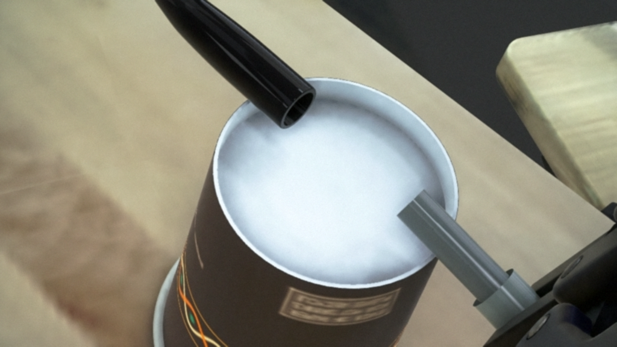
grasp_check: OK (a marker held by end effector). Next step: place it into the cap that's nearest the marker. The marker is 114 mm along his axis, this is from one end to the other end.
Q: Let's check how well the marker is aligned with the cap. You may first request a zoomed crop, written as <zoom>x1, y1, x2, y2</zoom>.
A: <zoom>210, 17, 540, 347</zoom>
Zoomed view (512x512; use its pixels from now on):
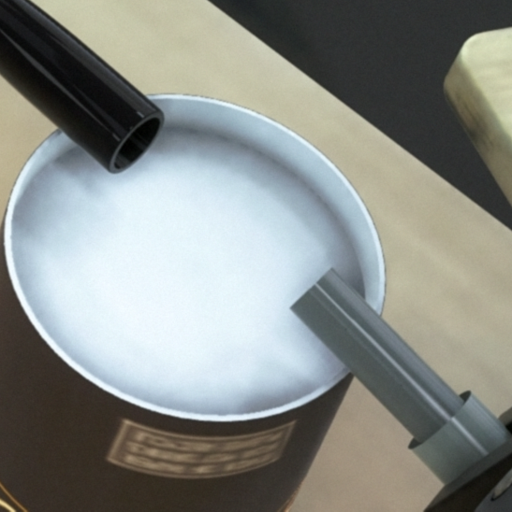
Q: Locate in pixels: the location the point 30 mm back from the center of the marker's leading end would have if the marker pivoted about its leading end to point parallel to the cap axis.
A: [469, 426]
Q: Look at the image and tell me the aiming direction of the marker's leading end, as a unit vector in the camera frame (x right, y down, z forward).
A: [-0.69, -0.72, 0.12]
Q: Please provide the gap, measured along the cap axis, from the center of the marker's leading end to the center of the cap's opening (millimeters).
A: 35.4 mm
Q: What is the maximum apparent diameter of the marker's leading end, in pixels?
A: 60 px
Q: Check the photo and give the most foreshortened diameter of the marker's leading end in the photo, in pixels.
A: 0 px
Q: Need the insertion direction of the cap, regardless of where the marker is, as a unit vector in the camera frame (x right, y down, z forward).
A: [-0.72, -0.65, 0.25]
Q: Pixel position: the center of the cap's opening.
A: [137, 143]
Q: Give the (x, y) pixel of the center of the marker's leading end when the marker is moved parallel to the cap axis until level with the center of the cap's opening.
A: [140, 140]
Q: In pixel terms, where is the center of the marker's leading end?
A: [310, 287]
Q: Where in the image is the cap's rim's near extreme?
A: [129, 136]
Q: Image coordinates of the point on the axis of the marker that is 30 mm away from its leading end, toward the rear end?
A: [455, 435]
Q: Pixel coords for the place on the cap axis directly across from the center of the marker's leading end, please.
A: [307, 291]
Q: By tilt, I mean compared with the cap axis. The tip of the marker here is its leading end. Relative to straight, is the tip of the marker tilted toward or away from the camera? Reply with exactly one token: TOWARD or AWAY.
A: TOWARD
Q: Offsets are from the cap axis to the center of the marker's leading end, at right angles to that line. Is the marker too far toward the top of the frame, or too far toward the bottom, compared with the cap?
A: Too far toward the top
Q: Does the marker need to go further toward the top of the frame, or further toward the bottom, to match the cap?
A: Further toward the bottom
